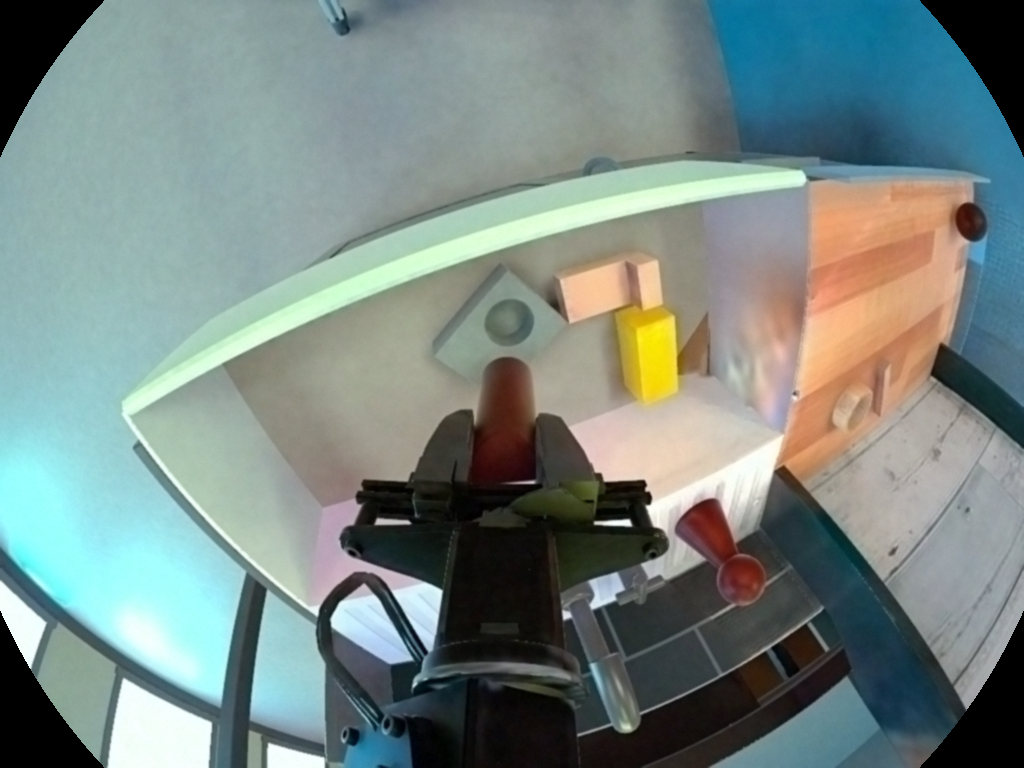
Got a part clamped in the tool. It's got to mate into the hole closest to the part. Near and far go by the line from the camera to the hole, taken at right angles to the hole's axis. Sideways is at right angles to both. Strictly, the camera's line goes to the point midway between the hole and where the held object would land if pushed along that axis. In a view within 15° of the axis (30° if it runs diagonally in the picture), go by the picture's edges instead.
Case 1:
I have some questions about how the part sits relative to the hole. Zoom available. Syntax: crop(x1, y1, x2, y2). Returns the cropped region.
crop(330, 190, 660, 520)
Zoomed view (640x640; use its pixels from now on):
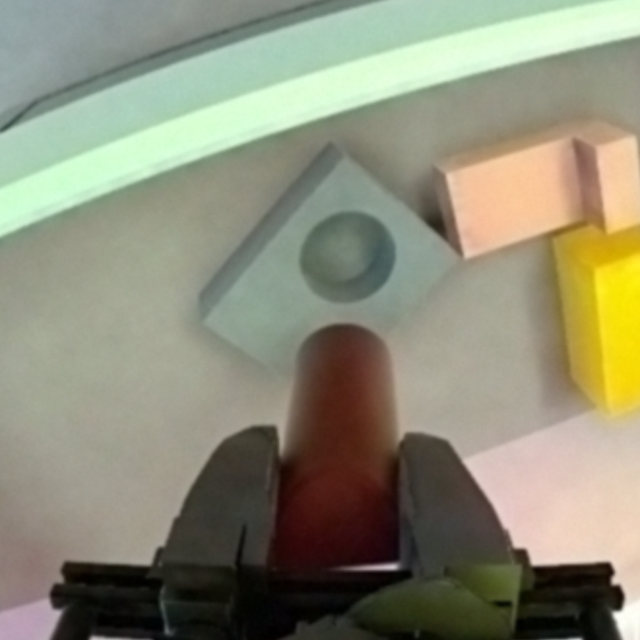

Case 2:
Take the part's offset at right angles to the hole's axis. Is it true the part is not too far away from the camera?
No

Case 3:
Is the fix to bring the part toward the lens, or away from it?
Toward the lens, 17 mm.

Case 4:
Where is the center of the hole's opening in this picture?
(348, 258)

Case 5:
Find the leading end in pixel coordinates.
(343, 366)

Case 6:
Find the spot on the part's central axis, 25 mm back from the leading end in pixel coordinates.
(342, 417)

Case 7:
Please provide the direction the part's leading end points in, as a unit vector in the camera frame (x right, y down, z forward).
[0.00, -0.50, 0.87]

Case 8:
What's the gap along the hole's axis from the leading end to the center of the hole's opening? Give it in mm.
24 mm

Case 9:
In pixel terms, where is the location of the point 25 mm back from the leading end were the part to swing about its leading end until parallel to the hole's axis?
(365, 416)

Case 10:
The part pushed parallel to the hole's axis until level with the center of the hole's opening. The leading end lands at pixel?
(326, 327)
